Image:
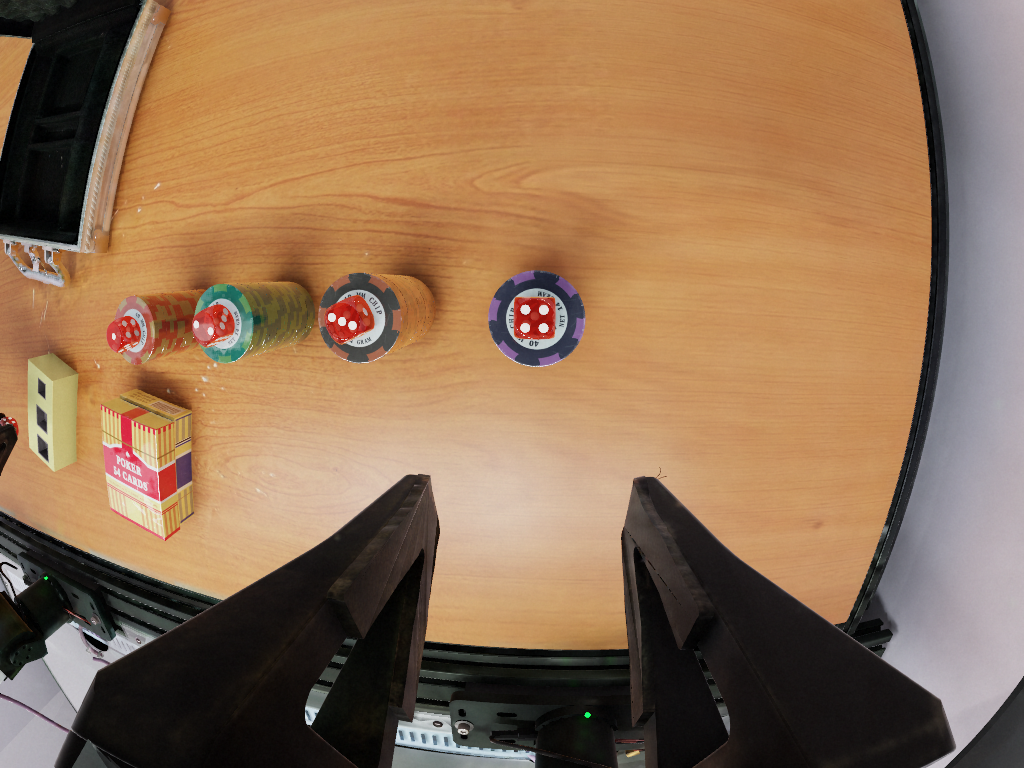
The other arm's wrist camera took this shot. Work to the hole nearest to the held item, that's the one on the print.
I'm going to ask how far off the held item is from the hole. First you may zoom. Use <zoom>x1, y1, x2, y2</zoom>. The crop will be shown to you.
<zoom>0, 370, 100, 470</zoom>
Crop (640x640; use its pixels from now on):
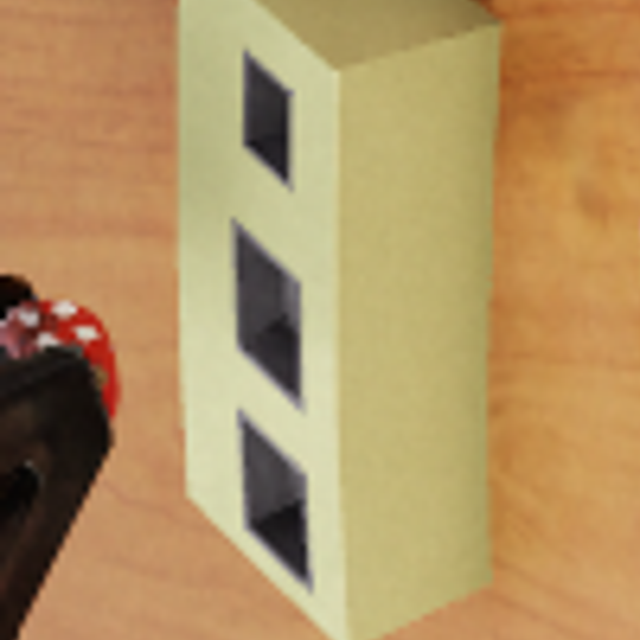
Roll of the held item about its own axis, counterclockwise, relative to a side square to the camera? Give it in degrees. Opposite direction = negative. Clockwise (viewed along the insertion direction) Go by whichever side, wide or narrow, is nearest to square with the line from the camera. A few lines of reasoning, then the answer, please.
Across its leading end, its midline runs from (94, 418) to (100, 316)
Square to the camera, that would run from (108, 425) to (86, 309)
So it's rolled about 34° clockwise
Final answer: -34
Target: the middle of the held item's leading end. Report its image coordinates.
(97, 367)
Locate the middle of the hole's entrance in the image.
(267, 316)
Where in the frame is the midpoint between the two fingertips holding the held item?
(64, 353)
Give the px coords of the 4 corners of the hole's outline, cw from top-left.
(236, 229), (297, 286), (300, 403), (239, 345)
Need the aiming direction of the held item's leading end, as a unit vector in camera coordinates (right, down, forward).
[0.02, -0.11, 0.99]
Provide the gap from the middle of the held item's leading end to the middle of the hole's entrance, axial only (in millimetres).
32.8
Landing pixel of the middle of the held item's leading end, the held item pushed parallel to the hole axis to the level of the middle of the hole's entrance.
(266, 304)
